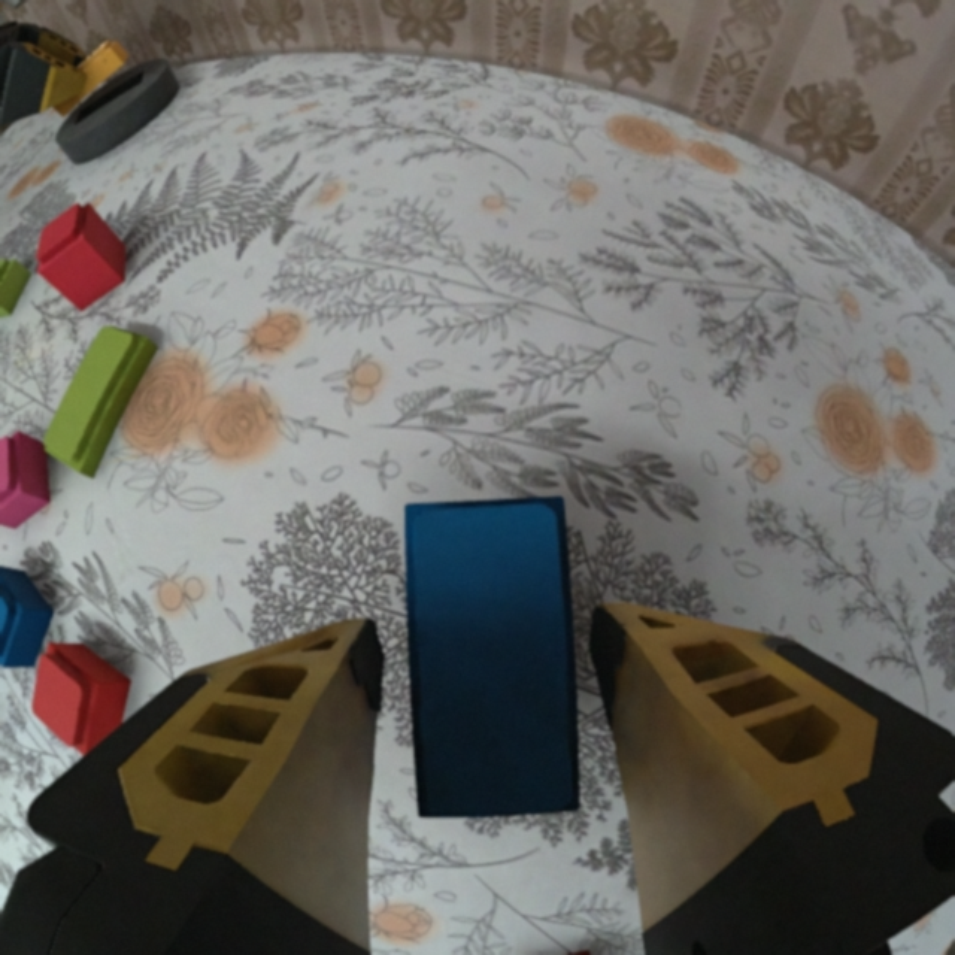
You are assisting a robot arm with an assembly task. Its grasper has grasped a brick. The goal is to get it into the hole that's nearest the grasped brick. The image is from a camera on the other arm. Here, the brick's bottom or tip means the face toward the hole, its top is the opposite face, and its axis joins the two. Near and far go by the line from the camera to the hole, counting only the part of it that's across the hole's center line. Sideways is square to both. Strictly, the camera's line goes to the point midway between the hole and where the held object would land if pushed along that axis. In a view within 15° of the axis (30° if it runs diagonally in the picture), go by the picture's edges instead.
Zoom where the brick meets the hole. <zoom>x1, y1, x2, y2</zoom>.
<zoom>10, 40, 170, 200</zoom>
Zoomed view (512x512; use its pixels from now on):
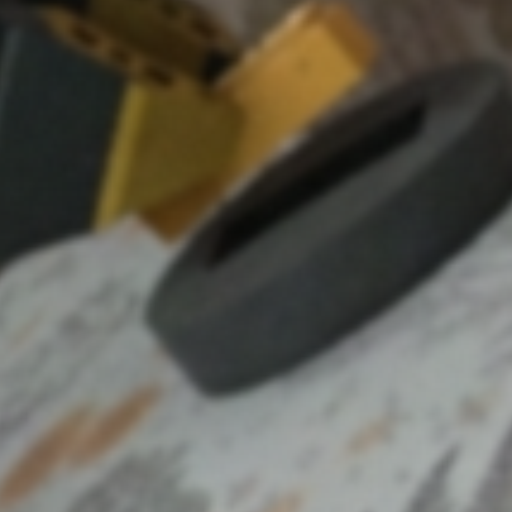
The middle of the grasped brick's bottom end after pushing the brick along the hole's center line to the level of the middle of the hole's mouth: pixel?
(304, 194)
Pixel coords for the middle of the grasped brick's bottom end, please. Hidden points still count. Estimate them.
(273, 145)
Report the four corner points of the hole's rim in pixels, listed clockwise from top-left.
(221, 227), (429, 97), (421, 136), (204, 275)
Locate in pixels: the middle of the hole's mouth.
(316, 181)
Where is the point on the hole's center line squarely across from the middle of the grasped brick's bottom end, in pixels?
(286, 132)
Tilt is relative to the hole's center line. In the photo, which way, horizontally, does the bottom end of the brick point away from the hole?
Right
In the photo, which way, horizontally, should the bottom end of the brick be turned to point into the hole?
Left
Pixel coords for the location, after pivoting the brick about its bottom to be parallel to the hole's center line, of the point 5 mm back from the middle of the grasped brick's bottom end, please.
(264, 131)
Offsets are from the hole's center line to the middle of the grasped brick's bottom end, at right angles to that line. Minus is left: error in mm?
-4.2 mm
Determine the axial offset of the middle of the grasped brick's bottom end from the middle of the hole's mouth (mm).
17.7
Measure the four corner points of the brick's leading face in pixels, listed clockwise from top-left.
(193, 212), (380, 47), (364, 74), (169, 251)
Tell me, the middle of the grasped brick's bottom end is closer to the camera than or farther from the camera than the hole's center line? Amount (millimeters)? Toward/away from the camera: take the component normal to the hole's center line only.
Can't tell exactly from this view: somewhere between 23.0 mm closer and 1.0 mm closer. A closer look or another angle would help.
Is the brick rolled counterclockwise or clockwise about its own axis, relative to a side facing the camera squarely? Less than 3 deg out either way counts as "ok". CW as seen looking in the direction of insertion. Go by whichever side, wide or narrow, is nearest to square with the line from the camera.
Clockwise
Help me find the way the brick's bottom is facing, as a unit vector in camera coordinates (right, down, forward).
[0.22, 0.26, 0.94]
